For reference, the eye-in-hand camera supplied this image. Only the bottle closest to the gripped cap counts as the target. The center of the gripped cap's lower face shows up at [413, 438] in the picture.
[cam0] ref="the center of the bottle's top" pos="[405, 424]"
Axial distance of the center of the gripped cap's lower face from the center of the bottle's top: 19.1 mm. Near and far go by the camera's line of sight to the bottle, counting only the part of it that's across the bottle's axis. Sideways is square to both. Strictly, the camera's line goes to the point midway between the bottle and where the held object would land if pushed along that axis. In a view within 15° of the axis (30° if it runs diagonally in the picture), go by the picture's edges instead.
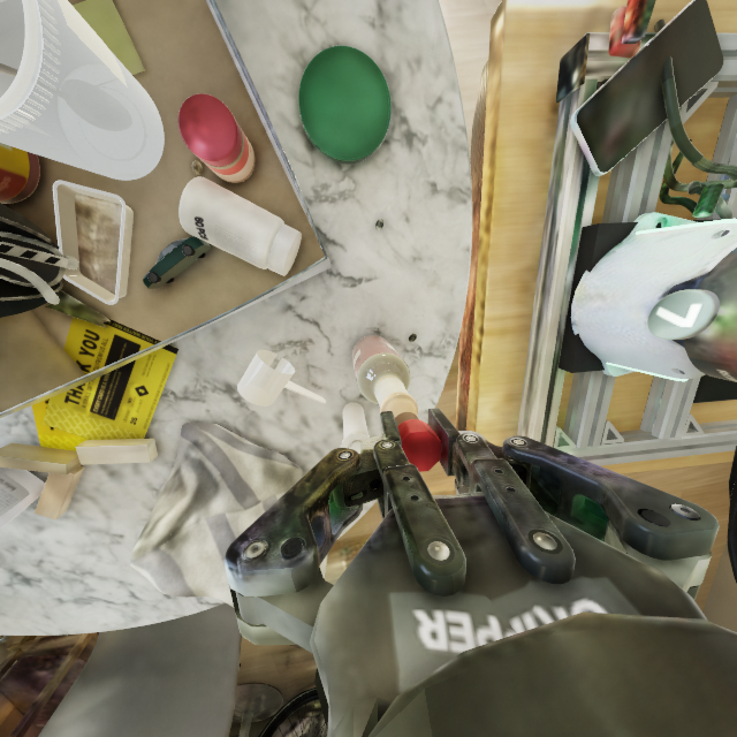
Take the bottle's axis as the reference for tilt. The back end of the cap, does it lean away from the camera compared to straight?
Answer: No
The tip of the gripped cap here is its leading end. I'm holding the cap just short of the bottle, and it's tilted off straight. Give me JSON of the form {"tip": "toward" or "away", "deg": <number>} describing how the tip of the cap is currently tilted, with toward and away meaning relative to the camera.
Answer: {"tip": "away", "deg": 5}
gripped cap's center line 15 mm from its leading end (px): [419, 452]
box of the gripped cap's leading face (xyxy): [392, 418, 433, 457]
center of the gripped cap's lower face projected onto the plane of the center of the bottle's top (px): [405, 422]
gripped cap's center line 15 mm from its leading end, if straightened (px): [420, 454]
